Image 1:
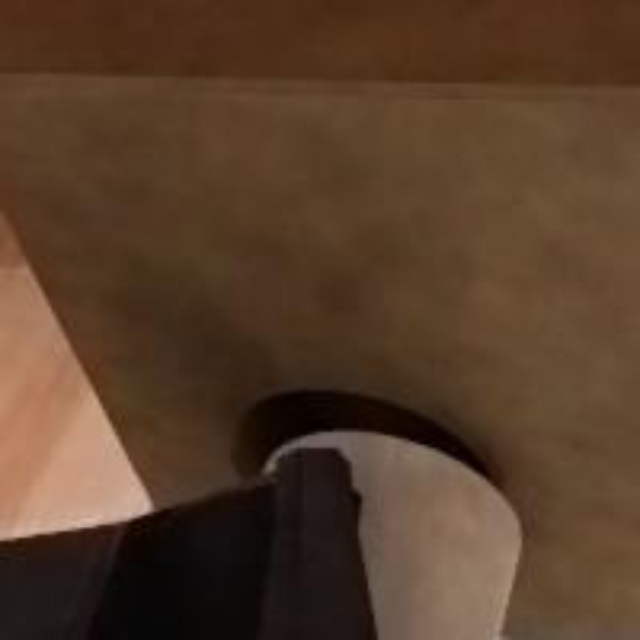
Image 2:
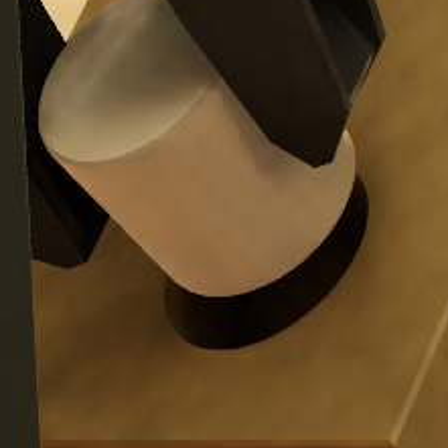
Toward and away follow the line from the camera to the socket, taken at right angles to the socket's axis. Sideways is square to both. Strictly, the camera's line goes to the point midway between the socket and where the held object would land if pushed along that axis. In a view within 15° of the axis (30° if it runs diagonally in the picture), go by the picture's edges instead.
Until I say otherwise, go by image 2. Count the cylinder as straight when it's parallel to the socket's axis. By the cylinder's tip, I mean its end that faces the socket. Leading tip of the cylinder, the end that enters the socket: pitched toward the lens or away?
Away
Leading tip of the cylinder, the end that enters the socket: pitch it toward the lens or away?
Toward the lens
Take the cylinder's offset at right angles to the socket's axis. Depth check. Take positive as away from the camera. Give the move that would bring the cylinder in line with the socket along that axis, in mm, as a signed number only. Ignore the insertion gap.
-3.0
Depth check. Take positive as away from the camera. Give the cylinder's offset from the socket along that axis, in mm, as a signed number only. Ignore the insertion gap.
+3.0
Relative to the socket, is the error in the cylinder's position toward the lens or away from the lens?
Away from the lens
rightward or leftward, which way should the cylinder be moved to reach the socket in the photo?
leftward
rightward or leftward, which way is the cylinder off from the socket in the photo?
rightward
